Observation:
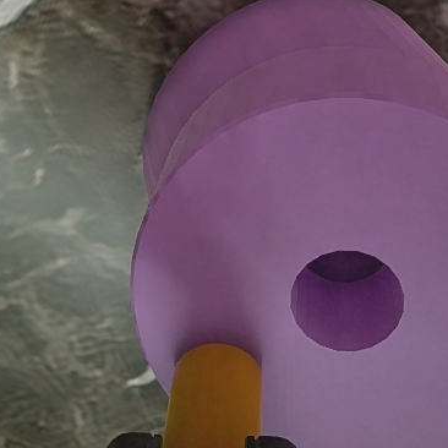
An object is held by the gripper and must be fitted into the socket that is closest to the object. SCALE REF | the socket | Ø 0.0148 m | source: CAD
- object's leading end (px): (218,373)
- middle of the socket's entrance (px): (347,301)
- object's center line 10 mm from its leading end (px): (213,433)
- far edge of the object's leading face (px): (216,408)
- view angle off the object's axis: 43°
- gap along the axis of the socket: 1 mm
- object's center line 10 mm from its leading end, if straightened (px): (209,427)
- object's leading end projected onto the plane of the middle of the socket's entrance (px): (218,369)
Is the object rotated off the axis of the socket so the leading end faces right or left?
left
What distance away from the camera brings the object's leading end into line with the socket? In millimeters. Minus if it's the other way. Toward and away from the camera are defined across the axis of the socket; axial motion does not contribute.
-12
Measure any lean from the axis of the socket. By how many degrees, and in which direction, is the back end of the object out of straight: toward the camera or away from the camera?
6°, away from the camera
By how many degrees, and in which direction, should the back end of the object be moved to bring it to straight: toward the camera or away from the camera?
6°, toward the camera
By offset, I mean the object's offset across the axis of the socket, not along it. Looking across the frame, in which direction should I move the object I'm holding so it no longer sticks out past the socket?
To the right.
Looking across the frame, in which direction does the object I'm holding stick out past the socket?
To the left.
